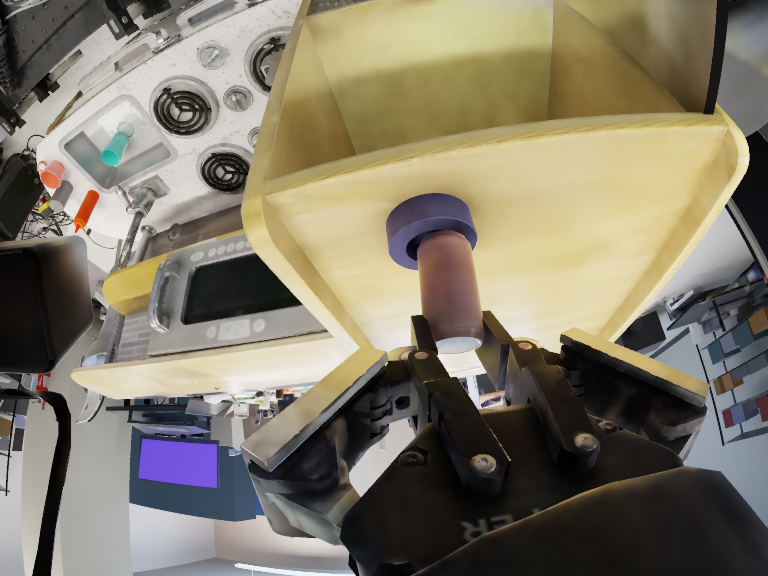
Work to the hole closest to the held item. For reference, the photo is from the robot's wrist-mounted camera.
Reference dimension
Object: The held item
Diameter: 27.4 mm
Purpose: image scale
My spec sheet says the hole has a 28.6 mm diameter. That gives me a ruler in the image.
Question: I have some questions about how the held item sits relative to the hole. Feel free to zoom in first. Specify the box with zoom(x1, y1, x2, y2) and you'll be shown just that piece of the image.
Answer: zoom(320, 190, 520, 390)
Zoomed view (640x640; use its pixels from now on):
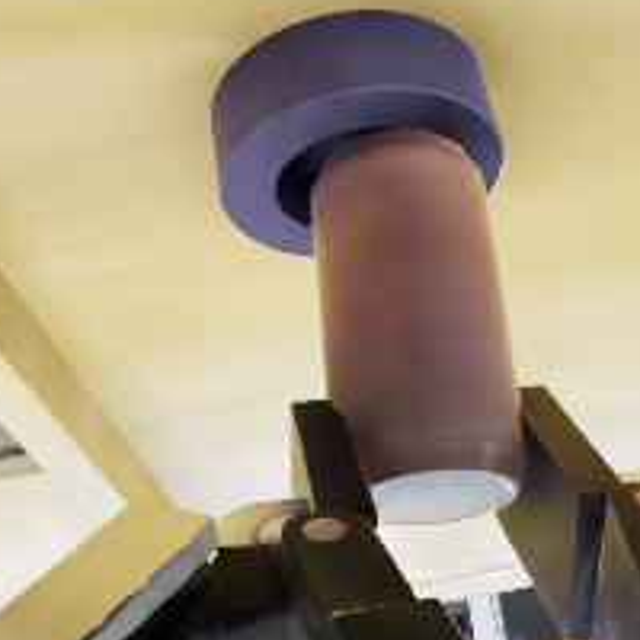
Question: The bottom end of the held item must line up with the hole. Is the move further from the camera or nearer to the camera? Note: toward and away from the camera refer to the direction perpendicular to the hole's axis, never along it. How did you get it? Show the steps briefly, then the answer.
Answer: Leading end at [394, 174], hole at [363, 182]
Gap along the axis ≈ 1.0 mm
Pushed straight in, it lands at [393, 169]
Its miss has a component of 6.7 px nearer to the camera
Scale that way ≈ 3.57 px/mm
Offset = 6.7 / 3.57 = 1.9 mm
So: Further
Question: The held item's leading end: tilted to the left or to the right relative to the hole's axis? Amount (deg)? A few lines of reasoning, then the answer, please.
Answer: Leading end at [394, 174]
50 mm back along its center line: [430, 471]
If it were straight, that would be at [453, 468]
The difference has a component of 23.3 px to the left
At about 7.21 px/mm, that's 23.3 / 7.21 = 3.2 mm
Its rear end leans asin(3.2 / 50) = 4° that way, so its leading end points to the right
So: Right, 4°
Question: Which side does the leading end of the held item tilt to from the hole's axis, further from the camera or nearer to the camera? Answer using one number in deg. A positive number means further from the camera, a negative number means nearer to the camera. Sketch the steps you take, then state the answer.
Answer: Leading end at [394, 174]
50 mm back along its center line: [430, 471]
If it were straight, that would be at [453, 468]
The difference has a component of 0.1 px further from the camera
At about 2.47 px/mm, that's 0.1 / 2.47 = 0.0 mm
Its rear end leans asin(0.0 / 50) = 0° that way
So: 0
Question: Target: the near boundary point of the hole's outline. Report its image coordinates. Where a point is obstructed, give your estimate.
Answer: [351, 129]
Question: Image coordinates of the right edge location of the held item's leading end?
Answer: [471, 163]
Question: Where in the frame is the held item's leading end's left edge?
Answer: [317, 185]
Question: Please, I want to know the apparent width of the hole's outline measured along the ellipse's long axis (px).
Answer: 177 px
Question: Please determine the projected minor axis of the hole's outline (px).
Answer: 101 px
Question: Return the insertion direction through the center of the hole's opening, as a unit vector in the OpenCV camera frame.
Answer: [-0.09, -0.87, 0.49]
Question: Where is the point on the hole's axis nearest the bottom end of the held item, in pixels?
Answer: [364, 187]
